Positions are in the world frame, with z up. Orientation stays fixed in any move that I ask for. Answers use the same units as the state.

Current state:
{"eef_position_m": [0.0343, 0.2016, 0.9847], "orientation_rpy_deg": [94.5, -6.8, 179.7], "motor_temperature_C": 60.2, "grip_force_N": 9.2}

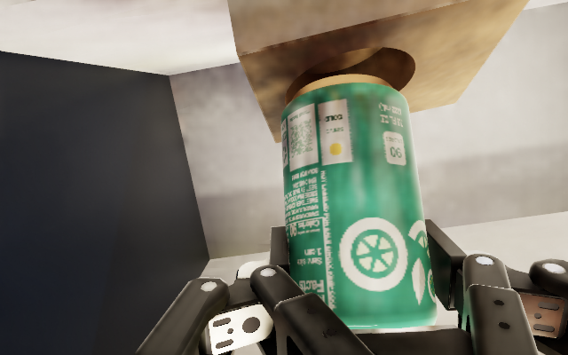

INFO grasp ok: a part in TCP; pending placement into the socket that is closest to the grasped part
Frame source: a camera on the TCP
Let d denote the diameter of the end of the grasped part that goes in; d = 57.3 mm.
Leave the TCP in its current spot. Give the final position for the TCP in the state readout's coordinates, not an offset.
[0.0343, 0.2016, 0.9847]
